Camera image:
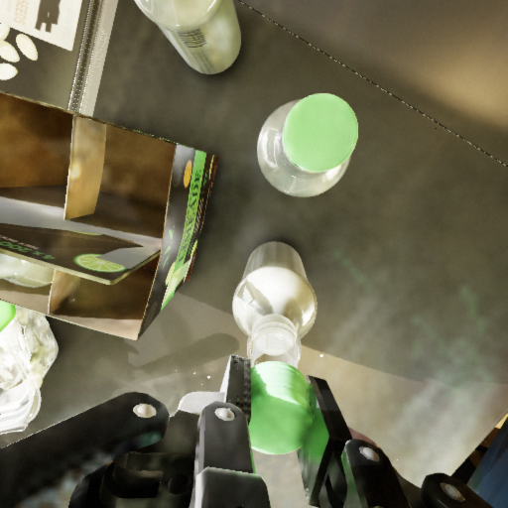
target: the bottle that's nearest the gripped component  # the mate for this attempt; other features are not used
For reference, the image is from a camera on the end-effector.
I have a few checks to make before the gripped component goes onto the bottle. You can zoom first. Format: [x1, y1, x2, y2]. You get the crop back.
[220, 350, 350, 480]
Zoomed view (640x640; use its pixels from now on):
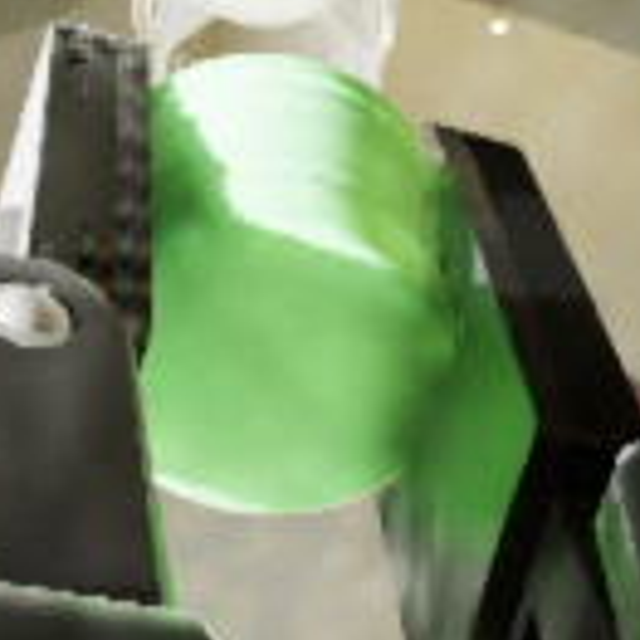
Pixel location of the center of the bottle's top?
[263, 96]
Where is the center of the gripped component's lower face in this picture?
[264, 190]
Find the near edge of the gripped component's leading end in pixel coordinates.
[266, 50]
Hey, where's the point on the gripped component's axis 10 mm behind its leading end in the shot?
[265, 292]
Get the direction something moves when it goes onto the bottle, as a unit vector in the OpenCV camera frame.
[0.06, -0.22, 0.97]
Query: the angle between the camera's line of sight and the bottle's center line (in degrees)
32
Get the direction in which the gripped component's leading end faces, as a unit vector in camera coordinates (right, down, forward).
[0.05, -0.33, 0.94]
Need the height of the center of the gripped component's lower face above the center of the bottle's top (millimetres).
12.6
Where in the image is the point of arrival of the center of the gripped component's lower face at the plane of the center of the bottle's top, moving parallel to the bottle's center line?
[265, 97]
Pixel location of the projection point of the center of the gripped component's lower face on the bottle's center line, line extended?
[262, 189]
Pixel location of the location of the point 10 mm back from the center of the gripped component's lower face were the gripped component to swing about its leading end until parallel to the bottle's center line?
[264, 278]
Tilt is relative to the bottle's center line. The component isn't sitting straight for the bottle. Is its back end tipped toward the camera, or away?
Away
